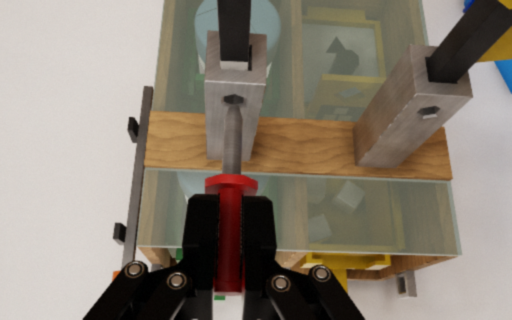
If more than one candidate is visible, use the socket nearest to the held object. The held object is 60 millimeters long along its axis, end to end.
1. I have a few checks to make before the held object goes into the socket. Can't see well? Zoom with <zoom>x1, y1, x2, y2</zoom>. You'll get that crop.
<zoom>180, 40, 310, 170</zoom>
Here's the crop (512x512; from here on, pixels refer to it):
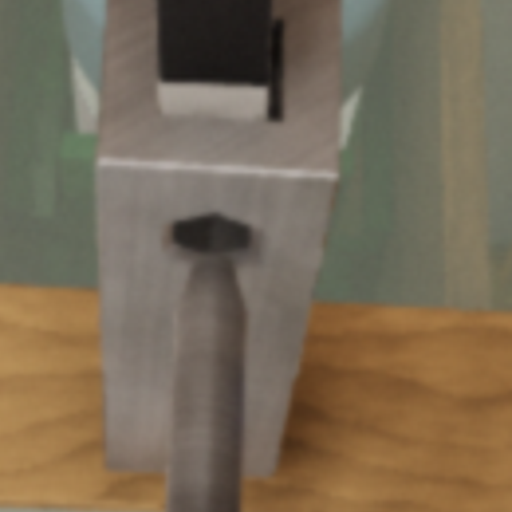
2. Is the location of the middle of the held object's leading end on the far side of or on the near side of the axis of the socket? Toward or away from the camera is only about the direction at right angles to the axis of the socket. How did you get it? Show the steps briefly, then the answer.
Leading end at (213,260), socket at (211,240)
Gap along the axis ≈ 4.5 mm
Pushed straight in, it lands at (214,213)
Its miss has a component of 26.9 px to the near side
Scale that way ≈ 5.78 px/mm
Offset = 26.9 / 5.78 = 4.7 mm
Answer: near side
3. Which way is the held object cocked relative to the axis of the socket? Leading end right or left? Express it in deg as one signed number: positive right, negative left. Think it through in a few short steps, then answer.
Leading end at (213,260)
20 mm back along its center line: (204,480)
If it were straight, that would be at (205,481)
The difference has a component of 0.9 px left
At about 12.52 px/mm, that's 0.9 / 12.52 = 0.1 mm
Its back end leans asin(0.1 / 20) = 0° that way
Answer: 0
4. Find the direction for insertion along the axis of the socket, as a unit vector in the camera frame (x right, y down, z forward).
[0.01, -0.93, 0.37]
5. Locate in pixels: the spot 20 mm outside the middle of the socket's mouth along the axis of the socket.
(204,451)
